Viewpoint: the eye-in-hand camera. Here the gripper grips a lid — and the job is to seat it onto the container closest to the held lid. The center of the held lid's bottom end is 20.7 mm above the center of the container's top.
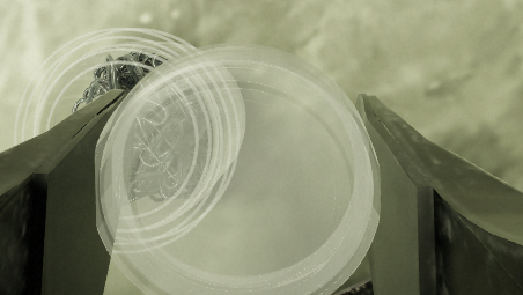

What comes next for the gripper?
Tilt the lid's back end 4° to the left and 14° toward the top of the picture, pivoting on its leading end. Move the lid 34 mm to the left and 3 mm toward the top of the picture. Then push it straight on.

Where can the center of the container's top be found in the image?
(119, 140)

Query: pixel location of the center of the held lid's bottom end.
(237, 172)

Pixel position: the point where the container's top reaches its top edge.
(120, 46)

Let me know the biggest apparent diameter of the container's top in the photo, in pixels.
187 px

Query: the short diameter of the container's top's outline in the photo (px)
177 px

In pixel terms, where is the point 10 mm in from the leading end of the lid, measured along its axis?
(234, 194)

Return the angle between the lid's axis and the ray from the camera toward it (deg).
26°

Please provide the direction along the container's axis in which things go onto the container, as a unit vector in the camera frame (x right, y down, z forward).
[0.12, 0.01, 0.99]

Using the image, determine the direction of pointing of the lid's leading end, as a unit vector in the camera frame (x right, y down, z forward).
[0.04, -0.22, 0.97]

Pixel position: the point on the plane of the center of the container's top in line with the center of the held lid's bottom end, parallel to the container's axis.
(249, 156)

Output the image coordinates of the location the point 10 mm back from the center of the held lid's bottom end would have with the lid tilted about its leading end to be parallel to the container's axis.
(230, 182)

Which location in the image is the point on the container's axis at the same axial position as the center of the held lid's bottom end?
(88, 153)

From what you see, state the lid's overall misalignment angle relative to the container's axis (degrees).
14°
